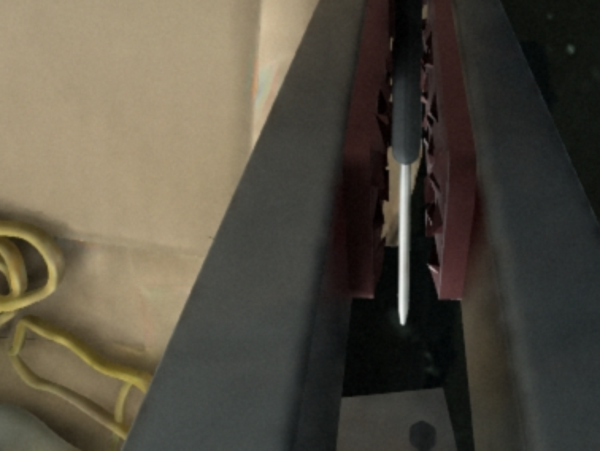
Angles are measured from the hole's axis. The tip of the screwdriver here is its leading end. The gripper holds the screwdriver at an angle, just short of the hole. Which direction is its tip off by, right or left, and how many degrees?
Right, 4 degrees

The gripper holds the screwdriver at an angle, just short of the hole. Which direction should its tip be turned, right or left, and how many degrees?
Left, 4 degrees

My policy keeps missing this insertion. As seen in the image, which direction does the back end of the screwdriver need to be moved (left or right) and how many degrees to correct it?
Right, 4 degrees

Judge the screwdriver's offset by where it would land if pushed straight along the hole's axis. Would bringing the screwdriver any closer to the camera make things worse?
No

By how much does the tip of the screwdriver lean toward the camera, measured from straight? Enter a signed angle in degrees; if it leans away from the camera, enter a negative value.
6°

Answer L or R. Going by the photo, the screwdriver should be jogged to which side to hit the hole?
R
